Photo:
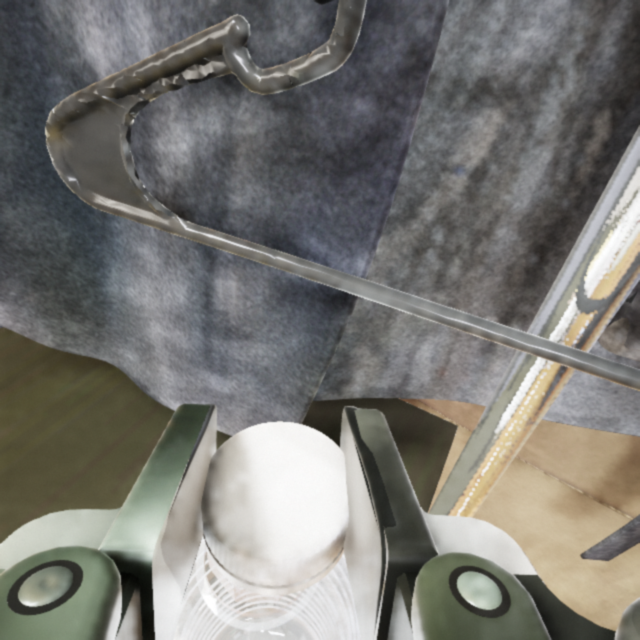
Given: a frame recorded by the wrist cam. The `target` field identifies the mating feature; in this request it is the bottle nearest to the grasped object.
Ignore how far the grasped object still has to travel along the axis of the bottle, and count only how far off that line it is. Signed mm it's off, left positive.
-3.5 mm
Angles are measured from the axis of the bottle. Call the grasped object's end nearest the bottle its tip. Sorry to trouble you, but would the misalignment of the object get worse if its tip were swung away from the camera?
No
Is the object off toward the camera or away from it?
toward
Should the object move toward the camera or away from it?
away
